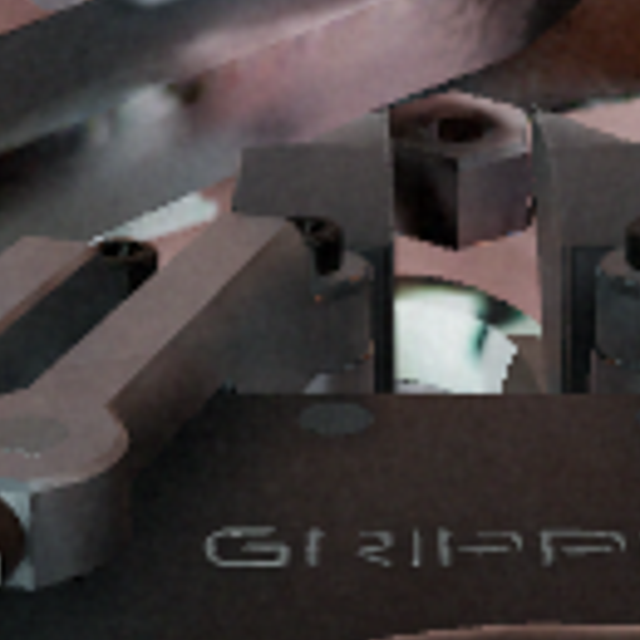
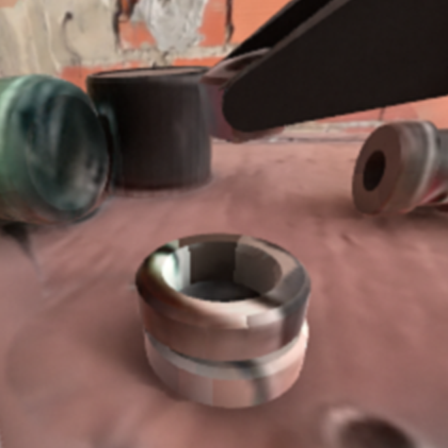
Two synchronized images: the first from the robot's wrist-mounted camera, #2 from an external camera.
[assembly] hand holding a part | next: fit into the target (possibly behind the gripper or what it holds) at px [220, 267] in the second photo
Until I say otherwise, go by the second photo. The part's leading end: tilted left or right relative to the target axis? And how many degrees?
Right, 11 deg

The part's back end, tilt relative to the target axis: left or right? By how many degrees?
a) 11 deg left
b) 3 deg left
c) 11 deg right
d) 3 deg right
a

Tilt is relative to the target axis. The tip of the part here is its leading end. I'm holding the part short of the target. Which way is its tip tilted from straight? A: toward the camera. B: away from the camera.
B

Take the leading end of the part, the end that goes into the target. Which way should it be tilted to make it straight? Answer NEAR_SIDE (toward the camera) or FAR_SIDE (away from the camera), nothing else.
NEAR_SIDE
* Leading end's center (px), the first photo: x=455, y=215
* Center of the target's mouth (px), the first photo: x=420, y=389
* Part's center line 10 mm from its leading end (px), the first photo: x=455, y=124
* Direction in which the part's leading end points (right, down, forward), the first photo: [0.01, 0.93, 0.36]
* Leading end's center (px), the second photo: x=253, y=126
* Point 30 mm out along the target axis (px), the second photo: x=226, y=120
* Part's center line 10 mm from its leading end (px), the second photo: x=246, y=62
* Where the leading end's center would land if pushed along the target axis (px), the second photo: x=241, y=268
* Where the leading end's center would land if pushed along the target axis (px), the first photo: x=417, y=421
